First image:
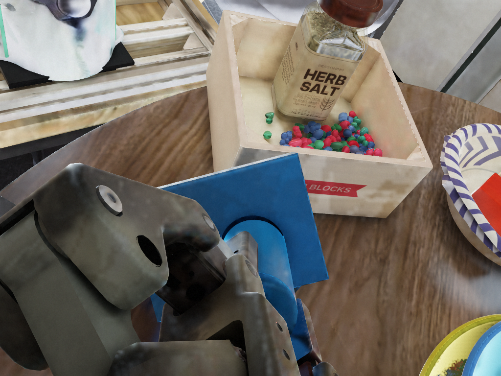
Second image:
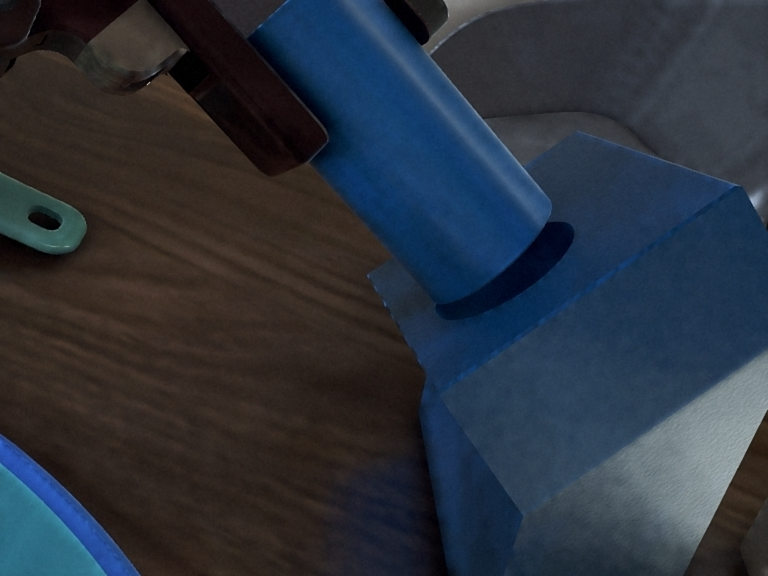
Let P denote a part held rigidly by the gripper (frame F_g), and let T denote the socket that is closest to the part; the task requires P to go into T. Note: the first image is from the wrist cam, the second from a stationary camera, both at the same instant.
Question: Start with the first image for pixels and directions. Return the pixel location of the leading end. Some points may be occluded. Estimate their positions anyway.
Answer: (254,250)

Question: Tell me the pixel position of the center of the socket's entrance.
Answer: (252,248)

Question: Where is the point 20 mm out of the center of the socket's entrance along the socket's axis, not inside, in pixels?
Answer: (252,258)

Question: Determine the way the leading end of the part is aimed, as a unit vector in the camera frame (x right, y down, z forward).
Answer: [0.01, -0.22, 0.97]

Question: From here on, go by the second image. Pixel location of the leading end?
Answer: (491,251)

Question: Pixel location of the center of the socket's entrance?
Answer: (503,269)

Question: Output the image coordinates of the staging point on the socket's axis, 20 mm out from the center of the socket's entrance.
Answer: (448,185)

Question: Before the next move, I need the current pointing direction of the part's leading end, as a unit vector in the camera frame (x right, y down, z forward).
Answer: [0.65, 0.72, 0.25]

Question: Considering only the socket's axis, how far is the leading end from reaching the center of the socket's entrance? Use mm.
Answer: 5 mm

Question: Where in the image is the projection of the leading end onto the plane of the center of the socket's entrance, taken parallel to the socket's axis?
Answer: (503,270)

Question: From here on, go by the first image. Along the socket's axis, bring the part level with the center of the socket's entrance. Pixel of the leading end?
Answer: (254,248)

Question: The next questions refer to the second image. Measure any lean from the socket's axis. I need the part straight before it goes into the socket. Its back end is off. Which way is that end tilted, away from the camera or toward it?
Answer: Away from the camera.

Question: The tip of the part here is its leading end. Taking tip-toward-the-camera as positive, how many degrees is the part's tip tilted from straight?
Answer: 1.8 degrees

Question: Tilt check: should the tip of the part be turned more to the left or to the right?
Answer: left

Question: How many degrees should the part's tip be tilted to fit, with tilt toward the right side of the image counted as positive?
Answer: -7.7°
